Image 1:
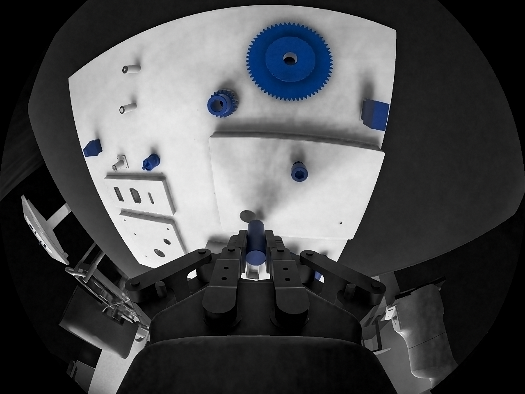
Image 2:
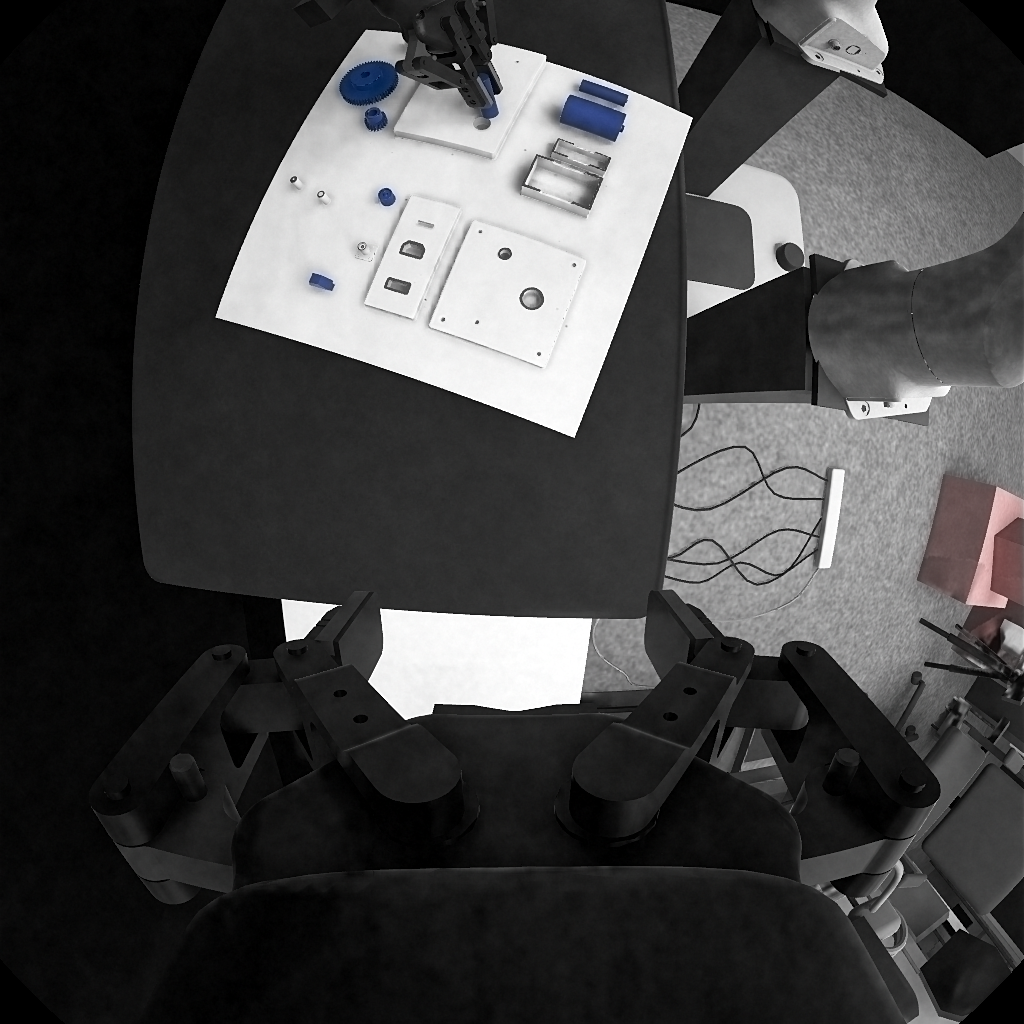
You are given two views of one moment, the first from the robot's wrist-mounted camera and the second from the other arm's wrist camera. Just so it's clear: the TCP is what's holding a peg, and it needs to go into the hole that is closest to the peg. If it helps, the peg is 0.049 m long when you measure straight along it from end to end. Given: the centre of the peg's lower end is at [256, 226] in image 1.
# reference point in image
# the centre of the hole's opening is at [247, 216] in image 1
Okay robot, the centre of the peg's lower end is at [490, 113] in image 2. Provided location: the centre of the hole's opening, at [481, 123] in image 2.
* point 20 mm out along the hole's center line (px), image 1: [244, 230]
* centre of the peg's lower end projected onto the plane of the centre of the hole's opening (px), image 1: [257, 221]
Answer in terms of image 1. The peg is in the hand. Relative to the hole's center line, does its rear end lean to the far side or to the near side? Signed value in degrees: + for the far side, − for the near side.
-16
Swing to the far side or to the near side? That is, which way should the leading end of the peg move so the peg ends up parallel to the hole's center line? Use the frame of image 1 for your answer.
near side
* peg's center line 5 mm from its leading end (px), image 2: [489, 110]
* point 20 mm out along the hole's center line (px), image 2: [481, 112]
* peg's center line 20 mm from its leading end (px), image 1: [255, 237]
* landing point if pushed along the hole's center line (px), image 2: [490, 118]
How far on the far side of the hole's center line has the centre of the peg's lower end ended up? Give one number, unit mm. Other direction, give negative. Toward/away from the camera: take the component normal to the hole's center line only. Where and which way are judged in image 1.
4
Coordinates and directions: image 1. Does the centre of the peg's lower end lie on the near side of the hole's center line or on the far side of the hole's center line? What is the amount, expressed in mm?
4 mm to the far side
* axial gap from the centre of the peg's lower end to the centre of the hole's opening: 8 mm
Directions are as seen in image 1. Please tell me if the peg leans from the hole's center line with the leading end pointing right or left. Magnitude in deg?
5° left
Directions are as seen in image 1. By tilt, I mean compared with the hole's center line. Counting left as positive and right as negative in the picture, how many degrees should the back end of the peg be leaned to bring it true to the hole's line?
5°
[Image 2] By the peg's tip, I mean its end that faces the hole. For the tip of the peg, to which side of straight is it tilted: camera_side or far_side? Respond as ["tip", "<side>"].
["tip", "camera_side"]
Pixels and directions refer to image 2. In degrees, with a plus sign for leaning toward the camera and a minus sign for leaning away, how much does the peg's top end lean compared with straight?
-13°
